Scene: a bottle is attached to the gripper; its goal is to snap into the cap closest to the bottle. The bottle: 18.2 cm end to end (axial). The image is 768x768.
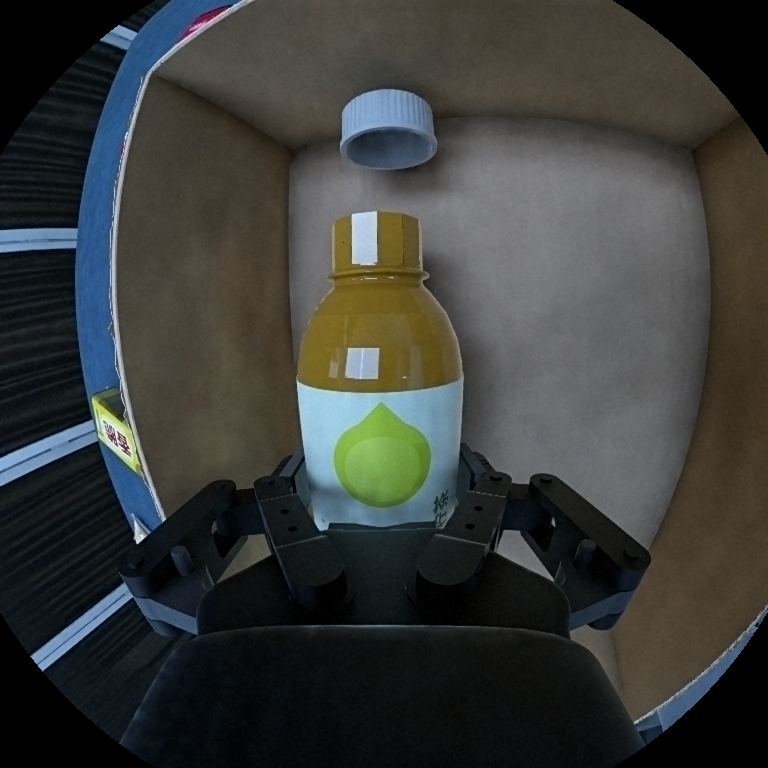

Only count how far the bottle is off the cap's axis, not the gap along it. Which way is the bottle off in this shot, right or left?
It's off to the left.

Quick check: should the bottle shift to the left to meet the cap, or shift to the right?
It should shift to the right.

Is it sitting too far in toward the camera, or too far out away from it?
Too far in toward the camera

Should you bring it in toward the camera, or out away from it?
Out away from it

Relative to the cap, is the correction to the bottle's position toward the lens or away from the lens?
Away from the lens
